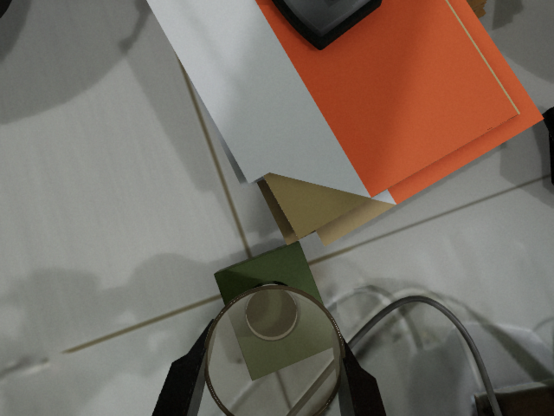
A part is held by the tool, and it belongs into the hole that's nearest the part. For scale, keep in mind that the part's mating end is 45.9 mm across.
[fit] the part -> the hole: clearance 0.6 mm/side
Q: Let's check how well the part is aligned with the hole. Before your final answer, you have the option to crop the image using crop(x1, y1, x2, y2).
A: crop(190, 230, 340, 380)
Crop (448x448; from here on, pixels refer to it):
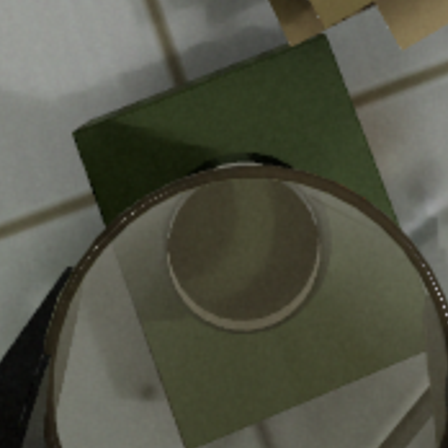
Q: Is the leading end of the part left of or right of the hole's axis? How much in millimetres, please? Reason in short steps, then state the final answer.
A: Leading end at (243, 242), hole at (244, 242)
Gap along the axis ≈ 9.2 mm
Pushed straight in, it lands at (242, 234)
Its miss has a component of 1.6 px left
Scale that way ≈ 3.72 px/mm
Offset = 1.6 / 3.72 = 0.4 mm
Final answer: left, 0.4 mm
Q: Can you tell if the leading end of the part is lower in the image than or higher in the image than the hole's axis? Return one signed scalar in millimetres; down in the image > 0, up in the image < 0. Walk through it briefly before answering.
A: Leading end at (243, 242), hole at (244, 242)
Gap along the axis ≈ 9.2 mm
Pushed straight in, it lands at (242, 234)
Its miss has a component of 8.4 px up in the image
Scale that way ≈ 3.85 px/mm
Offset = 8.4 / 3.85 = 2.2 mm
Final answer: -2.2
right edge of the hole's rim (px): (331, 241)
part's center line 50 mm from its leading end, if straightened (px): (249, 300)
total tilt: 1°
